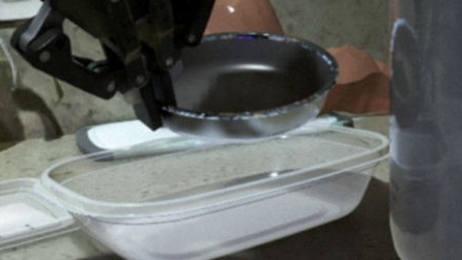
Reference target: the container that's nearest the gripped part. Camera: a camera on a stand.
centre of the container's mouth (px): (219, 155)
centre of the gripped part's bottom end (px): (235, 104)
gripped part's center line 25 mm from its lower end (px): (234, 70)
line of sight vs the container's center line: 77 degrees
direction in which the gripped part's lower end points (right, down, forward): [0.07, 0.84, 0.53]
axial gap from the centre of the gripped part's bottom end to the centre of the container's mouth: 32.7 mm
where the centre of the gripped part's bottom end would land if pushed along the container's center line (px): (238, 151)
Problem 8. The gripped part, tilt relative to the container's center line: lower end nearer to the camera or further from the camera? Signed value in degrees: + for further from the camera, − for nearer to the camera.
19
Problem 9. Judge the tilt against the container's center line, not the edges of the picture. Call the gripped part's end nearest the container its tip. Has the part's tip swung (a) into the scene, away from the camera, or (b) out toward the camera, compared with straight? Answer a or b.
a
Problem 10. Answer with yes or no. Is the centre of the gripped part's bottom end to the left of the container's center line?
no
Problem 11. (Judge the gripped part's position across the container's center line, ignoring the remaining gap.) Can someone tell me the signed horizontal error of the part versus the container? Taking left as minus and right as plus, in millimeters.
+13.6 mm
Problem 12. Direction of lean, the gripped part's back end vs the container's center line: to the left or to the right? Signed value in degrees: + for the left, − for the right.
-1
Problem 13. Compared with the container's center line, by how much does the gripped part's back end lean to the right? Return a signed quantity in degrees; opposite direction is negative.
1
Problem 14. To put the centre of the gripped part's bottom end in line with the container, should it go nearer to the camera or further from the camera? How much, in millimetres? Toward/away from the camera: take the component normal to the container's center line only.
Can't tell exactly from this view: somewhere between 13.0 mm nearer and 1.0 mm further. A closer look or another angle would help.
